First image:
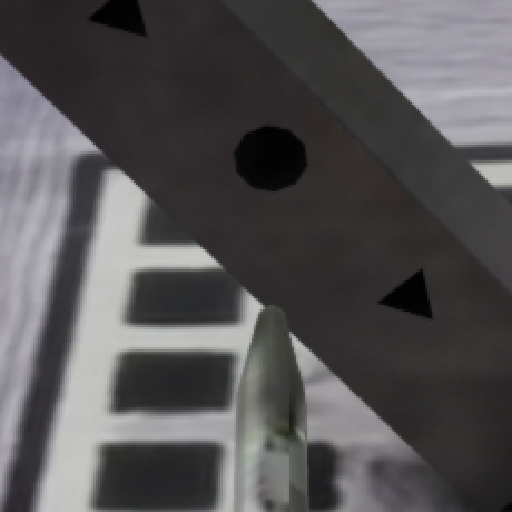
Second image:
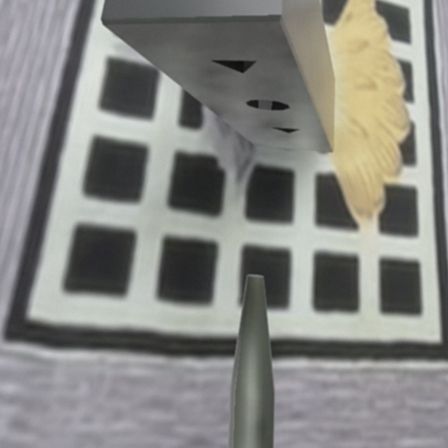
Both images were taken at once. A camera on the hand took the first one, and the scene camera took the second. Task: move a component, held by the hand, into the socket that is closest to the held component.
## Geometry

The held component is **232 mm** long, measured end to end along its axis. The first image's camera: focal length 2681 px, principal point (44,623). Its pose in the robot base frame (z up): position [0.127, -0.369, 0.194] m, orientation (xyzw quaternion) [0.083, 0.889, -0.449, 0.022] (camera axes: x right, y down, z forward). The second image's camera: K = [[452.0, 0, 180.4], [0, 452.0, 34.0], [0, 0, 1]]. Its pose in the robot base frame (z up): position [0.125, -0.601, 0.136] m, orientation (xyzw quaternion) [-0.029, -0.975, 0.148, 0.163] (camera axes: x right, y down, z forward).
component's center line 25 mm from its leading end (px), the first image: (266,466)
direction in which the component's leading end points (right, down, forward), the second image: [0.10, -0.93, 0.34]
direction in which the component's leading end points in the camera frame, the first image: [0.08, -0.60, 0.79]
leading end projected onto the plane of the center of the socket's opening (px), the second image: (267,109)
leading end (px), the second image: (255,275)
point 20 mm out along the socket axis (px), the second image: (258,233)

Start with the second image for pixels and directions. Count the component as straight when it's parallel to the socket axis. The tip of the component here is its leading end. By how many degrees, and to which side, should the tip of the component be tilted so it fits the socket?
2° to the right
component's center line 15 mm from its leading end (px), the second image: (251,392)
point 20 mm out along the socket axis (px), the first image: (258,258)
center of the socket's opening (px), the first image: (270,158)
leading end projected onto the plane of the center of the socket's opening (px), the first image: (286,182)

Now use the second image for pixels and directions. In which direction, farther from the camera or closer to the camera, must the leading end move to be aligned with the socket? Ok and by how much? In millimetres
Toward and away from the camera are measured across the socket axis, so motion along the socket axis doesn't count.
closer, 3.1 mm

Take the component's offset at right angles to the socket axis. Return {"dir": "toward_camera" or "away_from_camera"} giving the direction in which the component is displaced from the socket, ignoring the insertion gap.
{"dir": "away_from_camera"}
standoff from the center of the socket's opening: 26.1 mm
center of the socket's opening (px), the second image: (267,105)
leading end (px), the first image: (271,316)

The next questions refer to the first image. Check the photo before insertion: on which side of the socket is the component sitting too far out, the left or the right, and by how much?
The right, 1.8 mm
